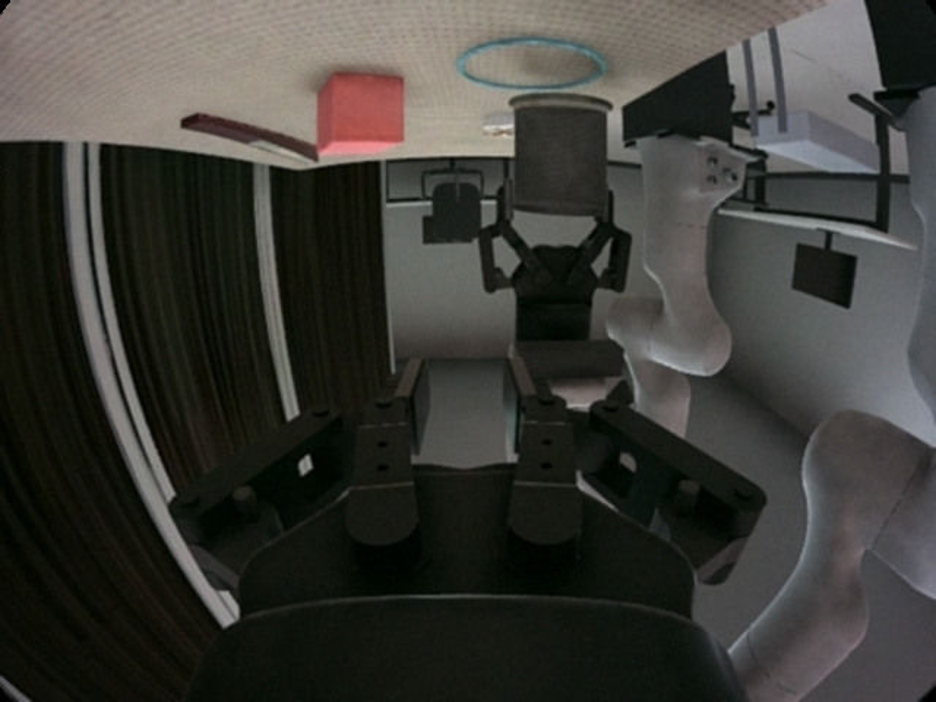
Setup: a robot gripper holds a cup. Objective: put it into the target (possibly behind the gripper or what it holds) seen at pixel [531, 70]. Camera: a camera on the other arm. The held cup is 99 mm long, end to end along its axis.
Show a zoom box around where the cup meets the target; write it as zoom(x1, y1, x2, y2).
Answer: zoom(330, 0, 700, 370)
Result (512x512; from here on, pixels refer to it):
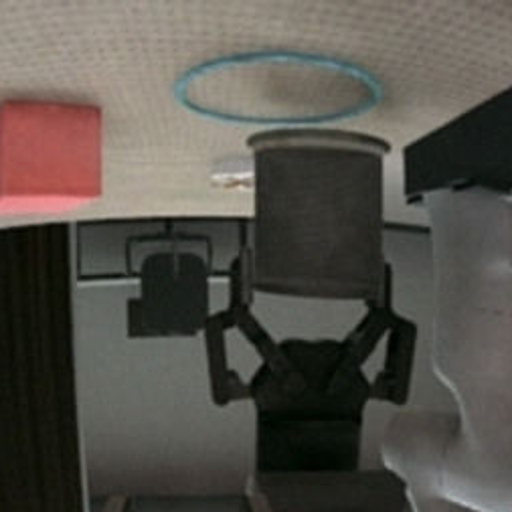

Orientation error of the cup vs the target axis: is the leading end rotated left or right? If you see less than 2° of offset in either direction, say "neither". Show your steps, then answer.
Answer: Leading end at (318, 140)
50 mm back along its center line: (318, 216)
If it were straight, that would be at (320, 215)
The difference has a component of 1.9 px left
At about 1.6 px/mm, that's 1.9 / 1.6 = 1.2 mm
Its back end leans asin(1.2 / 50) = 1° that way, so its leading end points right
Final answer: neither

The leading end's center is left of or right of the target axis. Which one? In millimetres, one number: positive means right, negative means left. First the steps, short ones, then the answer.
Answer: Leading end at (318, 140), target at (278, 97)
Gap along the axis ≈ 31.8 mm
Pushed straight in, it lands at (316, 95)
Its miss has a component of 38.9 px right
Scale that way ≈ 1.58 px/mm
Offset = 38.9 / 1.58 = 24.6 mm
Final answer: 24.6

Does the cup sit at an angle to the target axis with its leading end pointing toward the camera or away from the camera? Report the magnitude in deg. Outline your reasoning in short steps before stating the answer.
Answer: If it were straight, the cup would be seen about 74° from end-on
It's seen about 80° from end-on
Its back end leans 80 - 74 = 6° away from the camera, so its leading end points toward the camera
Final answer: 6° toward

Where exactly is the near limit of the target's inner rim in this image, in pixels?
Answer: (272, 60)

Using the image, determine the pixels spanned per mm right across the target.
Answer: 1.6

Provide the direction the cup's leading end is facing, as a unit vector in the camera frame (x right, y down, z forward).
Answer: [-0.01, -0.89, -0.45]

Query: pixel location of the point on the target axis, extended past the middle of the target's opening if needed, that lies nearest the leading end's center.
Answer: (279, 141)
